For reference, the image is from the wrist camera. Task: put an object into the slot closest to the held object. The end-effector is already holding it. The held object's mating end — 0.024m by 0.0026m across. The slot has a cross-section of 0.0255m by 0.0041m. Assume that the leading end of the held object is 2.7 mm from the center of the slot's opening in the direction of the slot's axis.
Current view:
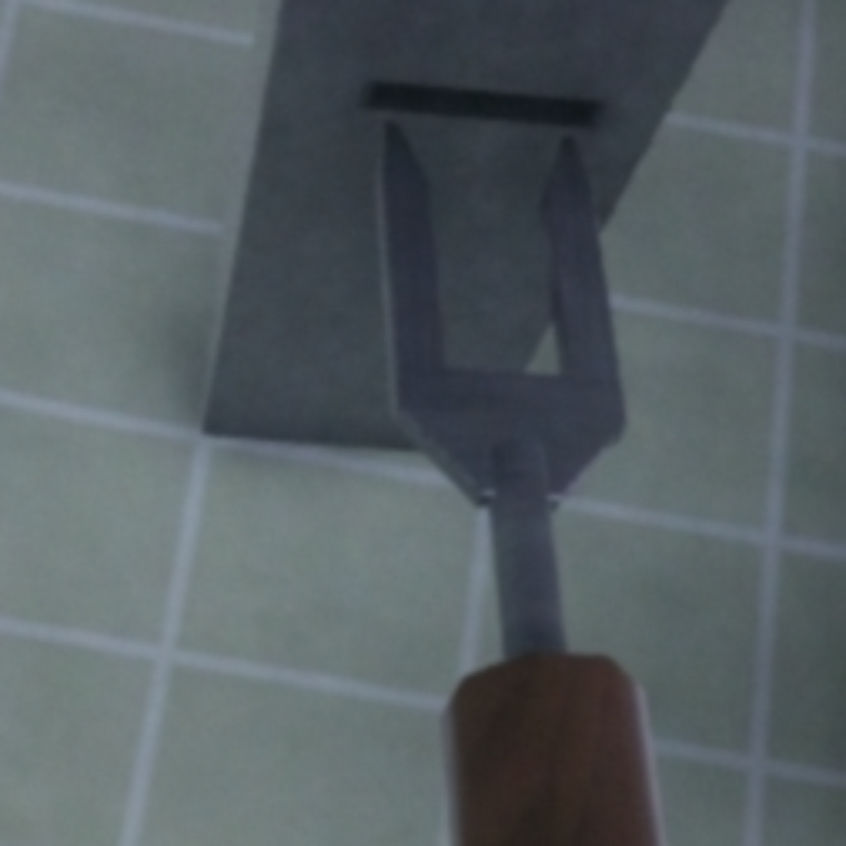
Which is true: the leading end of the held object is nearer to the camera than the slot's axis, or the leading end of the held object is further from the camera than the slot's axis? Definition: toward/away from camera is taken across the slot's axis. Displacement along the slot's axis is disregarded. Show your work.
Leading end at [478, 137], slot at [482, 105]
Gap along the axis ≈ 2.7 mm
Pushed straight in, it lands at [478, 117]
Its miss has a component of 11.6 px further from the camera
Scale that way ≈ 6.35 px/mm
Offset = 11.6 / 6.35 = 1.8 mm
Answer: further
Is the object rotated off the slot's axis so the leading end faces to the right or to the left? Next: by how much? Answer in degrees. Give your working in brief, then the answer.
Leading end at [478, 137]
50 mm back along its center line: [517, 495]
If it were straight, that would be at [479, 541]
The difference has a component of 38.0 px to the right
At about 10.06 px/mm, that's 38.0 / 10.06 = 3.8 mm
Its tail end leans asin(3.8 / 50) = 4° that way, so its leading end points to the left
Answer: left, 4°
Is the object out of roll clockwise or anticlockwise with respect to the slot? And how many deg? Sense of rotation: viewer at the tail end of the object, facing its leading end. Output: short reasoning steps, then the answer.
Across its leading end, its midline runs from [381, 128] to [574, 145]
Matched to the slot, that would run from [381, 130] to [575, 143]
So it's rolled about 1° clockwise
Answer: clockwise, 1°
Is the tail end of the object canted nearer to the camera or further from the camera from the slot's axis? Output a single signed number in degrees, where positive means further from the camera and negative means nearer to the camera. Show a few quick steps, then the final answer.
Leading end at [478, 137]
50 mm back along its center line: [517, 495]
If it were straight, that would be at [479, 541]
The difference has a component of 36.6 px nearer to the camera
At about 4.51 px/mm, that's 36.6 / 4.51 = 8.1 mm
Its tail end leans asin(8.1 / 50) = 9° that way, so its leading end points further from the camera
Answer: -9
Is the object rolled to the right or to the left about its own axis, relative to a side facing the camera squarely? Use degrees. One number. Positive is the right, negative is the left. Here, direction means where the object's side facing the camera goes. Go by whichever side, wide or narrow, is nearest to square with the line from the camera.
21
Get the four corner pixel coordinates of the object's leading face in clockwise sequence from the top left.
[384, 119], [578, 135], [570, 154], [379, 138]
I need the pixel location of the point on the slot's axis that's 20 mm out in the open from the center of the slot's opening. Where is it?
[482, 259]
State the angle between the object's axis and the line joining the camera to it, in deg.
41°
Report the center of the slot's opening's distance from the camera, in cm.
19.1 cm
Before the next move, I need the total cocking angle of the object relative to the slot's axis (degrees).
10°
